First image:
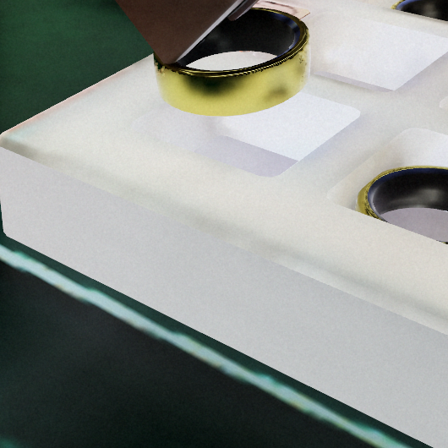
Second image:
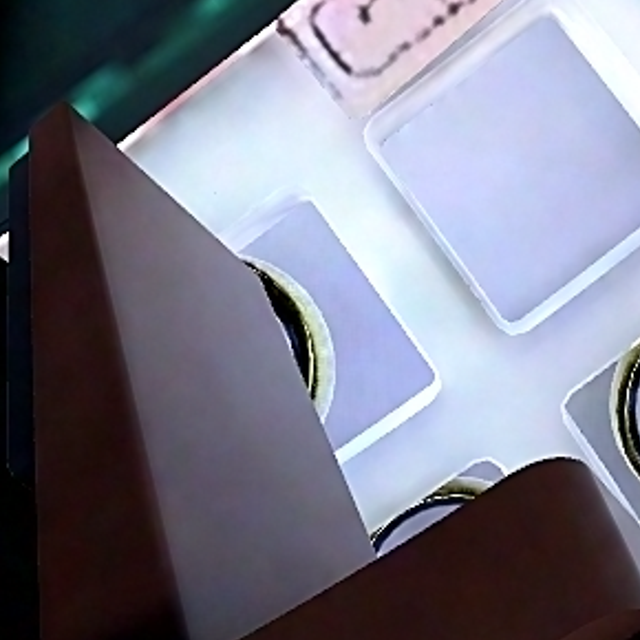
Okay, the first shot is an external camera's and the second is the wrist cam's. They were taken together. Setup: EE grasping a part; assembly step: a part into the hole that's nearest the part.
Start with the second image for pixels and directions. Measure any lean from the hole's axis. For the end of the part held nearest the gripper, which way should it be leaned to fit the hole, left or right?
right
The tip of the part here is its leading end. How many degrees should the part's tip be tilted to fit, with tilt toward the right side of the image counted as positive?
-7°
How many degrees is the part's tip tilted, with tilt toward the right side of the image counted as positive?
7°
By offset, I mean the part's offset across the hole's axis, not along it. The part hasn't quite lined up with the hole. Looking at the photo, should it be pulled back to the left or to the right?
It should be pulled back to the right.
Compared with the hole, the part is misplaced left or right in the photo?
Left
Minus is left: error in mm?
-3.0 mm
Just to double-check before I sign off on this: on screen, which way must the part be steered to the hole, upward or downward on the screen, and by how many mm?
Upward, 0.8 mm
